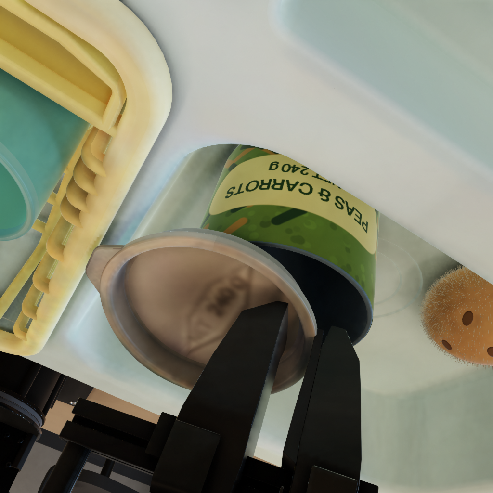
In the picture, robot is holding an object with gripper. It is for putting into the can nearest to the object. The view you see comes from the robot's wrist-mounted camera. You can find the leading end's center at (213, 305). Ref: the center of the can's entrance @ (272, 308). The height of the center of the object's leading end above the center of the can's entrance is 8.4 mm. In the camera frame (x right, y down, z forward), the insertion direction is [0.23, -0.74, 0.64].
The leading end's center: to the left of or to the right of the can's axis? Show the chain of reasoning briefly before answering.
Leading end at (213, 305), can at (272, 308)
Gap along the axis ≈ 8.4 mm
Pushed straight in, it lands at (220, 283)
Its miss has a component of 56.4 px to the left
Scale that way ≈ 3.12 px/mm
Offset = 56.4 / 3.12 = 18.1 mm
=> Left
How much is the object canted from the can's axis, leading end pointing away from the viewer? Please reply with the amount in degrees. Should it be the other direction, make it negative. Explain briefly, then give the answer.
If it were straight, the object would be seen about 58° from end-on
It's seen about 47° from end-on
Its rear end leans 58 - 47 = 11° toward the viewer, so its leading end points away from the viewer
=> 11
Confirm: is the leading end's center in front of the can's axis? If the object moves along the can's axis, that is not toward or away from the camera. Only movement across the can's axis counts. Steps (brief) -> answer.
Leading end at (213, 305), can at (272, 308)
Gap along the axis ≈ 8.4 mm
Pushed straight in, it lands at (220, 283)
Its miss has a component of 9.4 px toward the viewer
Scale that way ≈ 1.75 px/mm
Offset = 9.4 / 1.75 = 5.4 mm
=> Yes
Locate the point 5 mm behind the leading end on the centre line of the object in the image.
(208, 317)
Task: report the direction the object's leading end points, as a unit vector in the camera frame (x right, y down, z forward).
[0.23, -0.59, 0.78]
